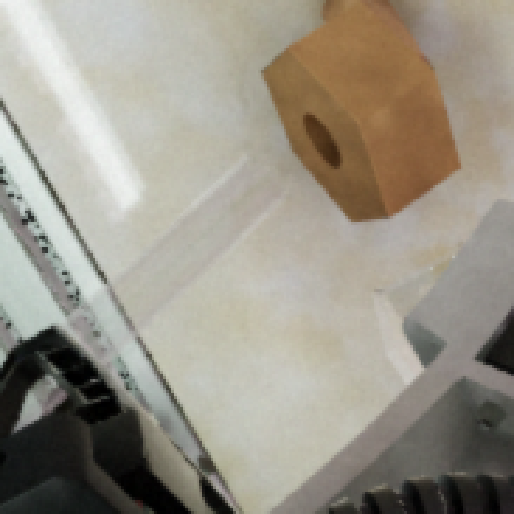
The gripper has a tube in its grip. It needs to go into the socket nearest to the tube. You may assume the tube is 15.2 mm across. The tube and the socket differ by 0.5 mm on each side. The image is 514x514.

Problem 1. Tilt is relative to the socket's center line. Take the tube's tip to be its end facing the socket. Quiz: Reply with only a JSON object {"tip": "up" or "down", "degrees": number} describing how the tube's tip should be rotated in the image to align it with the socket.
{"tip": "down", "degrees": 11}

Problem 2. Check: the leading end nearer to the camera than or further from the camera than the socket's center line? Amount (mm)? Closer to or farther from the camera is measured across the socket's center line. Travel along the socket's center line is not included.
Can't tell exactly from this view: somewhere between 6.0 mm nearer and 4.0 mm further. A closer look or another angle would help.
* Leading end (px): x=265, y=177
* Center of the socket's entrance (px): x=322, y=140
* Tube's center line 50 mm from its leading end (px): x=116, y=314
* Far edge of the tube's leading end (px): x=258, y=181
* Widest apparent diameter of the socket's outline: 63 px
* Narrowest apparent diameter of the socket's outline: 20 px
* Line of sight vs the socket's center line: 71°
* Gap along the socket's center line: 19.1 mm
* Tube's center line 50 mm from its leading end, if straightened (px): x=93, y=282
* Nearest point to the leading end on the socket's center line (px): x=262, y=179
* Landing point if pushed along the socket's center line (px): x=325, y=138
